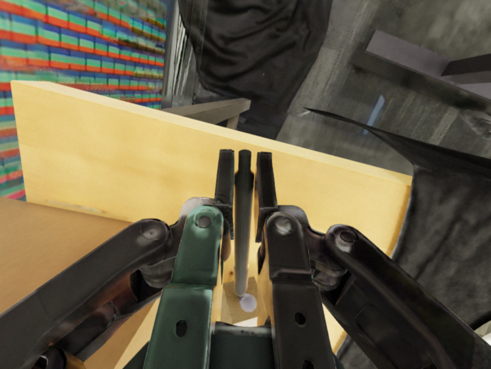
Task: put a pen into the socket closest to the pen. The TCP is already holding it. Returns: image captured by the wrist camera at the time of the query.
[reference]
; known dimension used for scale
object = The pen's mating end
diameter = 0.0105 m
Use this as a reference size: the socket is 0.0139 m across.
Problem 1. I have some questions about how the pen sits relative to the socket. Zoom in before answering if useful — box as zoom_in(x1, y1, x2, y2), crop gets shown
zoom_in(190, 250, 290, 350)
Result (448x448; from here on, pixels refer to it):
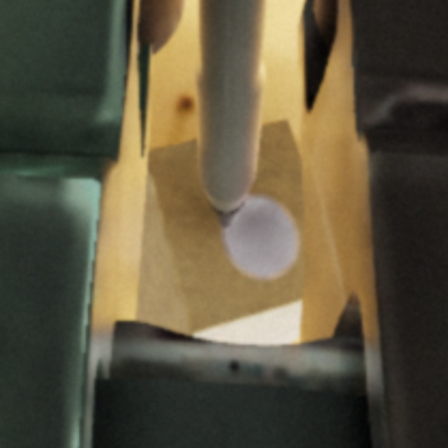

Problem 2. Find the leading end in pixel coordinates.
(226, 222)

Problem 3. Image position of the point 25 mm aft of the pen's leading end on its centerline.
(228, 150)

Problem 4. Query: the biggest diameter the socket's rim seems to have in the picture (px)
79

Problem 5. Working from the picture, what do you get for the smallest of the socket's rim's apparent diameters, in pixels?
68

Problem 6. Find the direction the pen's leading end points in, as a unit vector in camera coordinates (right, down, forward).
[-0.03, 0.78, 0.62]

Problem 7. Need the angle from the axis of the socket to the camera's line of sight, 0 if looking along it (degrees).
28

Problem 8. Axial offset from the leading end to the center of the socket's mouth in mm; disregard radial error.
3.1 mm

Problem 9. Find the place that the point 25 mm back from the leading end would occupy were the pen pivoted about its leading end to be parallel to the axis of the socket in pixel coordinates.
(268, 164)

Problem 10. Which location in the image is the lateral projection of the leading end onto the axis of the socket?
(265, 229)

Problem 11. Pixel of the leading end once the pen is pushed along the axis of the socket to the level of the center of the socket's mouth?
(221, 228)

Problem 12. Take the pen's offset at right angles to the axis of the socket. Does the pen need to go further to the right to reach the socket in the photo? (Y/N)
Y

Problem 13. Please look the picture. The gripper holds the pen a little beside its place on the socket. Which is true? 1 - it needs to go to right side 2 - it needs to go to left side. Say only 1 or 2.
1

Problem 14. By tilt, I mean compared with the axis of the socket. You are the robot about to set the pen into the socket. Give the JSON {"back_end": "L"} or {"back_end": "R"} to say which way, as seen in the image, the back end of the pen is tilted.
{"back_end": "L"}

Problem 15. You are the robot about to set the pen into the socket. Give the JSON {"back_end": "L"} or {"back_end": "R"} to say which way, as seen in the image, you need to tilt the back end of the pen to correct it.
{"back_end": "R"}

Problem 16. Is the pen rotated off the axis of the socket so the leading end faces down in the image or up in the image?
down

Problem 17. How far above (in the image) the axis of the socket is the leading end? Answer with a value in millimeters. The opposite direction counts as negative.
0.4

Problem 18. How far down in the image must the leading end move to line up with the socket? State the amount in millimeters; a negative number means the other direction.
0.4
